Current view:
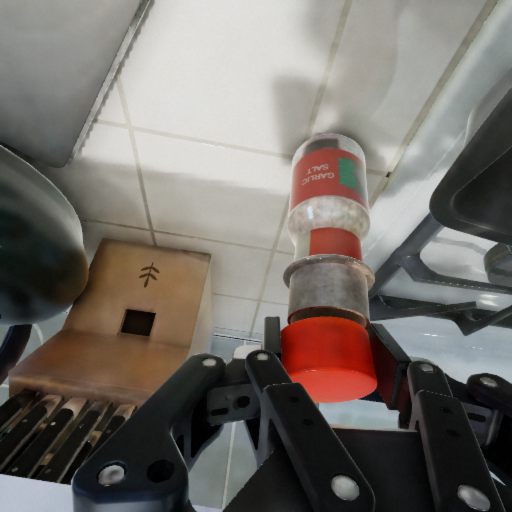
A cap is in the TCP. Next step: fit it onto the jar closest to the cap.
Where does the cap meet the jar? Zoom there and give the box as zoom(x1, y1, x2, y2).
zoom(240, 280, 390, 430)
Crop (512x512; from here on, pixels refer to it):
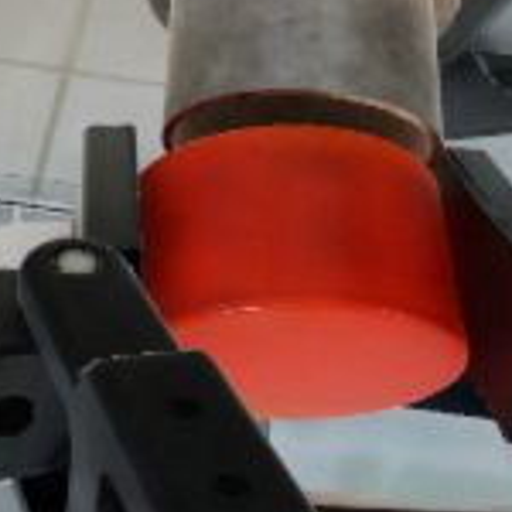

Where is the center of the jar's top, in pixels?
x=299, y=148

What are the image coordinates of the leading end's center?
x=280, y=200

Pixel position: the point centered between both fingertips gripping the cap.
x=273, y=190

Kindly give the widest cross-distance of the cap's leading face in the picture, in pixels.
309 px

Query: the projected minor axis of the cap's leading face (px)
139 px

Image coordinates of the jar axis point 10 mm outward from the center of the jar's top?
x=299, y=219

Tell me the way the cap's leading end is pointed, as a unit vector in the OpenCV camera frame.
[0.04, -0.77, 0.64]

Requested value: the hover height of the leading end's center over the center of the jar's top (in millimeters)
5 mm

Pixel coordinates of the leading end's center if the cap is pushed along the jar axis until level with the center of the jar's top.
x=280, y=168

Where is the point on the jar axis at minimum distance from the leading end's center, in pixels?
x=299, y=181

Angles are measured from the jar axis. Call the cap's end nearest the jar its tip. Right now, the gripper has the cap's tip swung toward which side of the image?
Left

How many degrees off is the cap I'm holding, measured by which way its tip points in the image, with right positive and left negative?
-5°

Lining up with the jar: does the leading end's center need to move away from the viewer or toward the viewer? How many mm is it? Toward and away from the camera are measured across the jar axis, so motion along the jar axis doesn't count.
Toward, 8 mm

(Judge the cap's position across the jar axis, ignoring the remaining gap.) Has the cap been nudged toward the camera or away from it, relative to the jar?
Away from it

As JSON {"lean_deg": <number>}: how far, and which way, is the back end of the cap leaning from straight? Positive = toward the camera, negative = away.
{"lean_deg": 6}

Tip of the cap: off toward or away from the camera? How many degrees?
Away, 6°

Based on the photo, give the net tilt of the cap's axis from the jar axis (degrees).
8 deg
